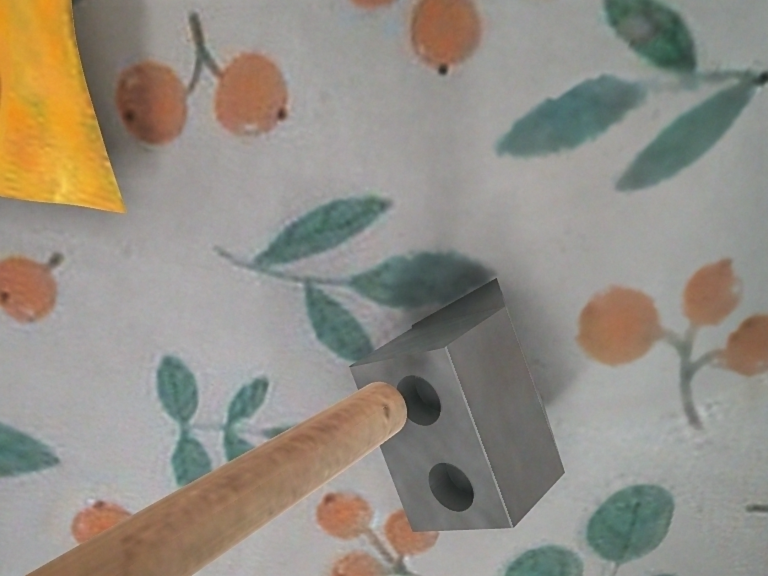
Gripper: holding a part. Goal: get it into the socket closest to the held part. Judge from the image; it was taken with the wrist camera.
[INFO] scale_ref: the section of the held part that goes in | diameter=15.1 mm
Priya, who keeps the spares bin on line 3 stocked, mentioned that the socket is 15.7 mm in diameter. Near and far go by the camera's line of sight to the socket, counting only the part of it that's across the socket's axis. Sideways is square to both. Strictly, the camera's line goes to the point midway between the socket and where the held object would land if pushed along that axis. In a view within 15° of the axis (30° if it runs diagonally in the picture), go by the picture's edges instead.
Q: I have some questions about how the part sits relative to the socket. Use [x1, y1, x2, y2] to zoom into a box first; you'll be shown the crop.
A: [270, 300, 500, 530]
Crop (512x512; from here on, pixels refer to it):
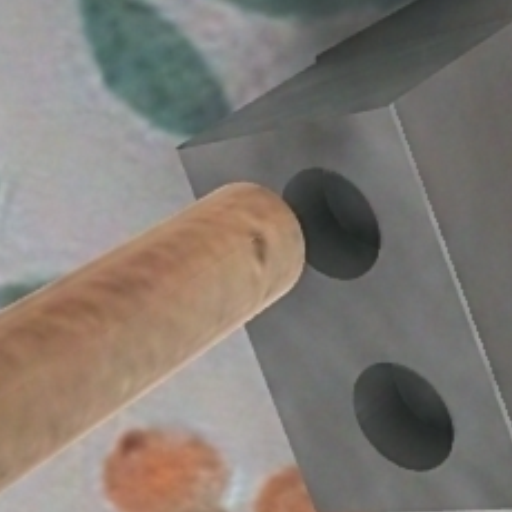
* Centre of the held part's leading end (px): (252, 240)
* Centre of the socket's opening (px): (329, 224)
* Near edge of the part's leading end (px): (296, 209)
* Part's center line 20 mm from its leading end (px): (174, 290)
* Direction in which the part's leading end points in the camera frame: [0.44, -0.17, 0.88]
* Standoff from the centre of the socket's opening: 17.8 mm
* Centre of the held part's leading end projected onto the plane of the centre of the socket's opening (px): (332, 184)

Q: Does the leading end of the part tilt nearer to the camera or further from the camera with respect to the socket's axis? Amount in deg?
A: Further, 13°

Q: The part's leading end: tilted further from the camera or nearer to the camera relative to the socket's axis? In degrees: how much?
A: Further, 13°

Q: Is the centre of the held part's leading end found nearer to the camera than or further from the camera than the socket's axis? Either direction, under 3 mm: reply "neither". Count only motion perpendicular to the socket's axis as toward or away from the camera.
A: Nearer

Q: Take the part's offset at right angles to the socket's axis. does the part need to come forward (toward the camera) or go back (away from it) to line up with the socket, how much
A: back, 4.5 mm

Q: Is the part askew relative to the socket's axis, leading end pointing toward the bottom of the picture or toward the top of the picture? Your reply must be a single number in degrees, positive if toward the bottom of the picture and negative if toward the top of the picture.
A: 1

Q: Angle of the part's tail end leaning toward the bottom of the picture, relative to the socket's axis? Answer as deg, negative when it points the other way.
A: -1
